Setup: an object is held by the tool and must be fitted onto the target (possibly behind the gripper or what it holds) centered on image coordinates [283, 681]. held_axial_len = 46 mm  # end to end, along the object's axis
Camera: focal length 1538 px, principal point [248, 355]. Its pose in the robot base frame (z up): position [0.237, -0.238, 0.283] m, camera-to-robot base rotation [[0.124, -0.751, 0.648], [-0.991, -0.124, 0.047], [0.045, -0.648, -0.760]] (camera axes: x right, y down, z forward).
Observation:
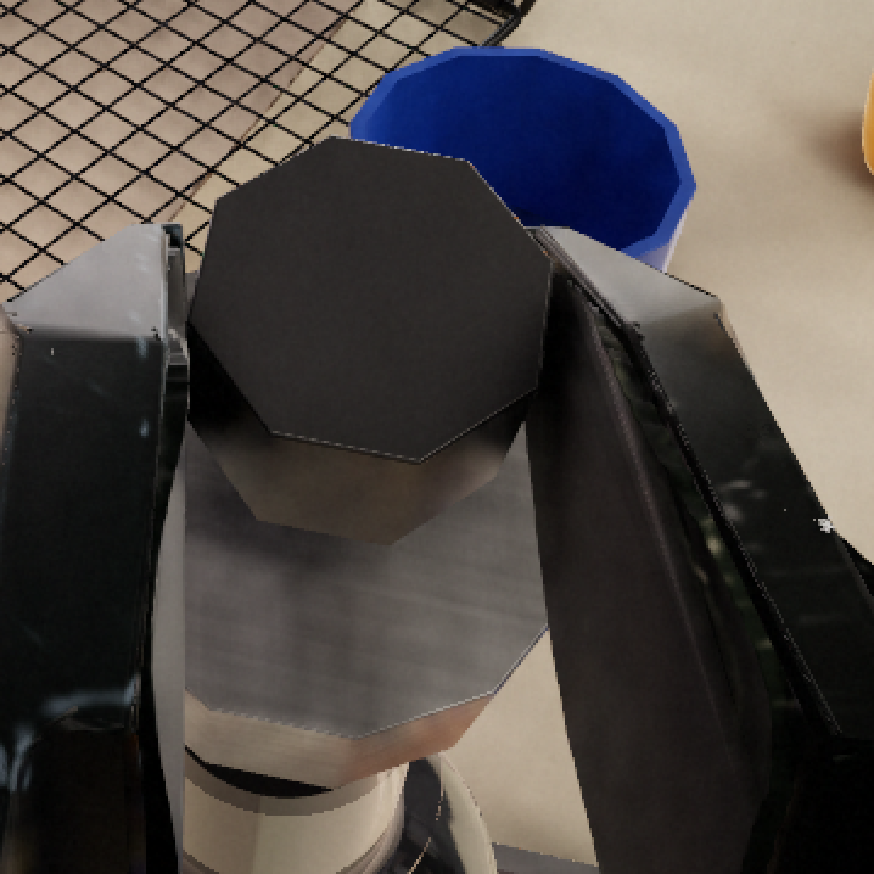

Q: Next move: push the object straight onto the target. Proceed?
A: Not yet. Tilt the object's rear end 15° farther from the camera, pivoting on its leading end. Shift the object 5 mm closer to the camera. Then push it straight on.
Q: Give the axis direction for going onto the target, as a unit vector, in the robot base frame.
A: [0.00, 0.00, -1.00]
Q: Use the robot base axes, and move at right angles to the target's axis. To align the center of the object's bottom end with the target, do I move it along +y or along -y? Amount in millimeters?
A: +y, 1 mm
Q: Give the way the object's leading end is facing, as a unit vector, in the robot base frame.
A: [0.25, 0.03, -0.97]
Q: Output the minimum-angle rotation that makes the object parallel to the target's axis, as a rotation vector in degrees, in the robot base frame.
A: [-2, 15, 0]
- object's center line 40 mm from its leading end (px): [362, 336]
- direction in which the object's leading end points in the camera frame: [-0.04, 0.43, 0.90]
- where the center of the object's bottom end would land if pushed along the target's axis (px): [300, 630]
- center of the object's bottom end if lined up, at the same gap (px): [293, 602]
